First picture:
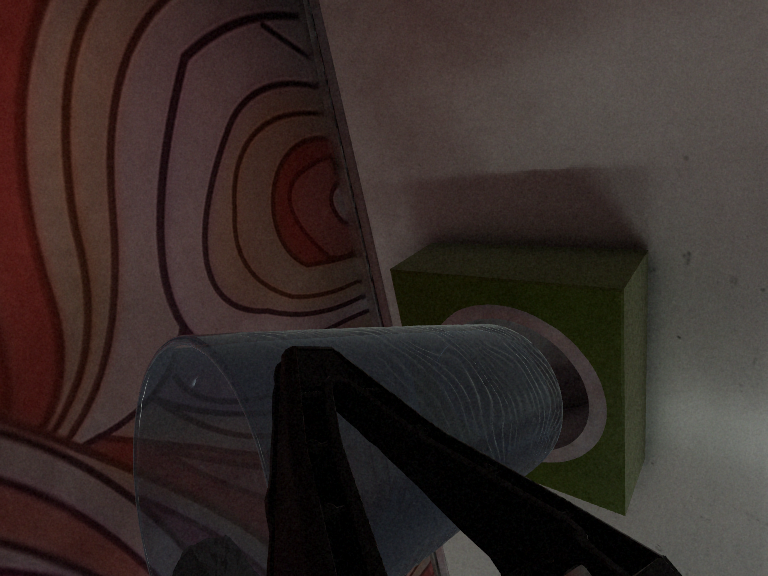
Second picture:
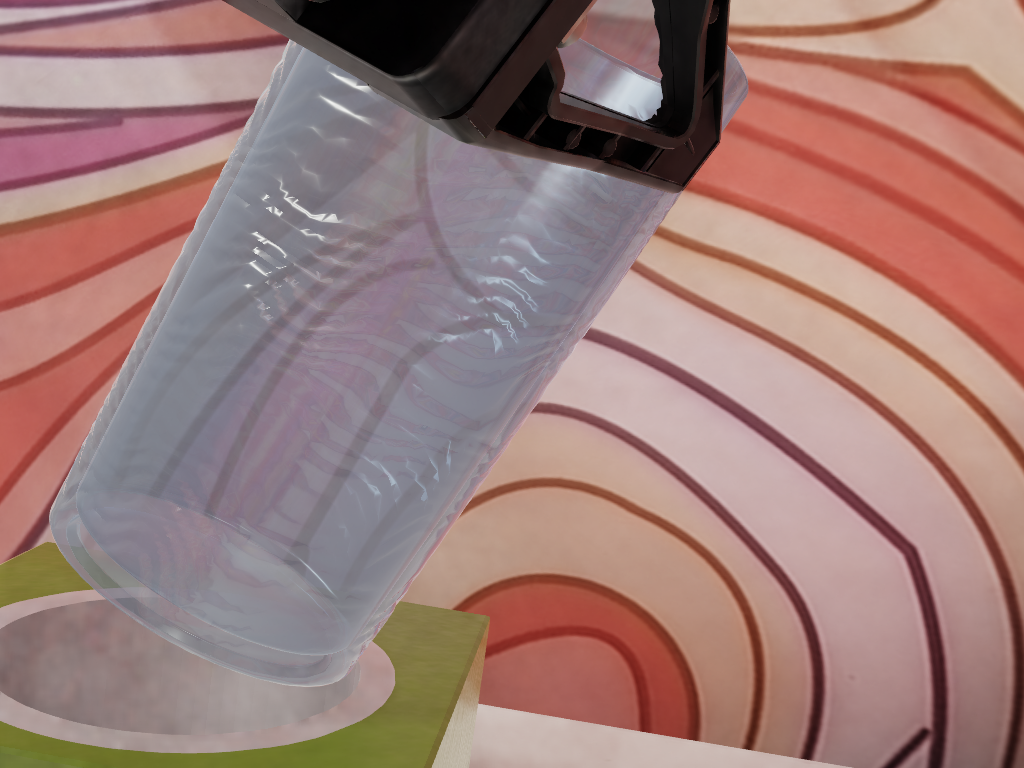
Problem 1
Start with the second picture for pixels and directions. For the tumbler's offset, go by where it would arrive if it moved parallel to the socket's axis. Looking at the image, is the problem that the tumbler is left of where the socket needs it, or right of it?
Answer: It's right of it.
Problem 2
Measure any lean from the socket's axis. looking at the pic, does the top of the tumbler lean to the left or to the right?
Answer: right
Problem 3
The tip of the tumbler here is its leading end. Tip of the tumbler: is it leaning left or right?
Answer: Left.
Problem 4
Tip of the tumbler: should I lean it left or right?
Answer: Right.
